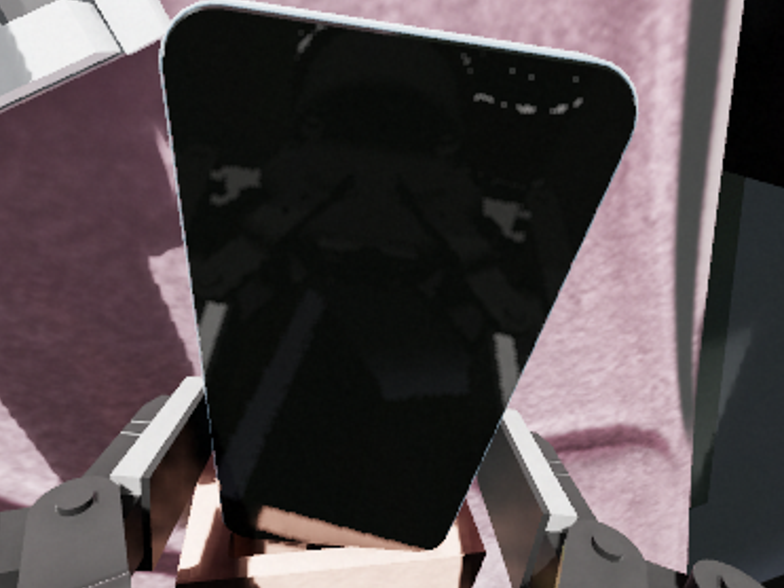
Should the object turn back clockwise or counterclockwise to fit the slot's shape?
counterclockwise
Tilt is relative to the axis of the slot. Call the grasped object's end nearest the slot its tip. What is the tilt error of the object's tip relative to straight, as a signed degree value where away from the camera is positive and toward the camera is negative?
+7°
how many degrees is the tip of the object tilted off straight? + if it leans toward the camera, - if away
-7°
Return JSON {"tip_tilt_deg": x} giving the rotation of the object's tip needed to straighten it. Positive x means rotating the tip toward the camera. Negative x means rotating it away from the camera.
{"tip_tilt_deg": 7}
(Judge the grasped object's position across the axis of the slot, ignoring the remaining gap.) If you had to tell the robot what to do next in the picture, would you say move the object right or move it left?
I'd say move it right.
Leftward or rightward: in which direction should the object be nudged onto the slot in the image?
Rightward
